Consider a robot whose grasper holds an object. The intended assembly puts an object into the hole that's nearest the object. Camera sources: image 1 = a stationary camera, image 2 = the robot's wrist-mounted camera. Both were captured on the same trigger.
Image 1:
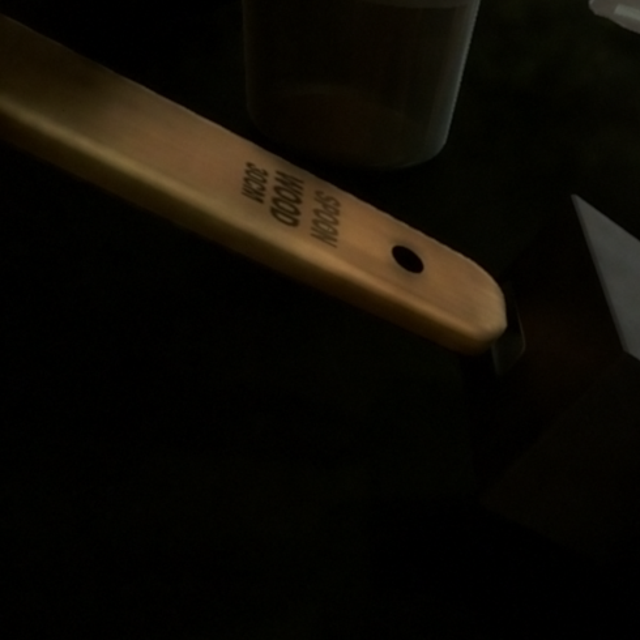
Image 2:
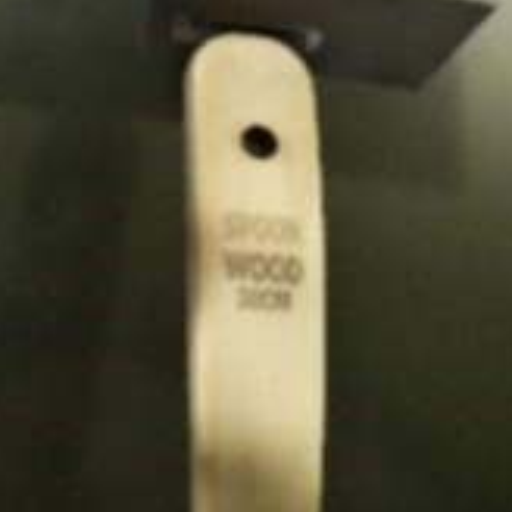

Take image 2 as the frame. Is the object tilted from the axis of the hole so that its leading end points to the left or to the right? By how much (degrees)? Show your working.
Leading end at [245, 40]
50 mm back along its center line: [257, 320]
If it were straight, that would be at [252, 316]
The difference has a component of 5.7 px to the right
At about 6.44 px/mm, that's 5.7 / 6.44 = 0.9 mm
Its tail end leans asin(0.9 / 50) = 1° that way, so its leading end points to the left
Answer: Left, 1 degree
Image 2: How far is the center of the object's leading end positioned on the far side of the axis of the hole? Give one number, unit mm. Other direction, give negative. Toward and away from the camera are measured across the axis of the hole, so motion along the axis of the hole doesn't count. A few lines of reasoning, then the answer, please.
Image 2: leading end at [245, 40], hole at [247, 34]
Image 1: leading end at [498, 324], hole at [503, 328]
Let g be the gap along the axis, d the offset away from image 2's camera, and s the offset to the right in image 2
s ≈ -0.2 mm
In image 2 it looks 1.0 mm out along the axis: 0.86 g + 0.51 d = 1.0
In image 1 it looks -0.1 mm across the axis (down is positive): 0.97 d + 0.23 s = -0.1
Solving: g = 1.2 mm, d = -0.1 mm
Answer: -0.1
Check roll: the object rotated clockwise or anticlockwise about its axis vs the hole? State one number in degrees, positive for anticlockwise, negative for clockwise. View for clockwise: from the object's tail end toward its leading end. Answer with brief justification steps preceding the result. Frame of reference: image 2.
Across its leading end, its midline runs from [209, 35] to [281, 45]
Matched to the hole, that would run from [208, 38] to [282, 43]
So it's rolled about 8° clockwise
Answer: -8
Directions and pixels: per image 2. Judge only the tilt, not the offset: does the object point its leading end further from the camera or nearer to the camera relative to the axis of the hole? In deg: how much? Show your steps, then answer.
If it were straight, the object would be seen about 60° from end-on
It's seen about 64° from end-on
Its tail end leans 64 - 60 = 4° further from the camera, so its leading end points nearer to the camera
Answer: Nearer, 4 degrees
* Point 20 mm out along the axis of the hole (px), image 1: [409, 270]
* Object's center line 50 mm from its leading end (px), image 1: [226, 186]
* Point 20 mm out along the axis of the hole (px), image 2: [250, 136]
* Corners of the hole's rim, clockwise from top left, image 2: [182, 18], [318, 32], [307, 52], [177, 40]
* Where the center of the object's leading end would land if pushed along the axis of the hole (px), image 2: [245, 34]
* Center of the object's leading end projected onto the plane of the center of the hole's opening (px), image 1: [503, 327]
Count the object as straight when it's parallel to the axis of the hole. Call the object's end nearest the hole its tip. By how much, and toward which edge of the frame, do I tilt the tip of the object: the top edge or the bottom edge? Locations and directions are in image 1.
4° toward the bottom edge
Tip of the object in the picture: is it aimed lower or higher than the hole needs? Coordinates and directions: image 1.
higher
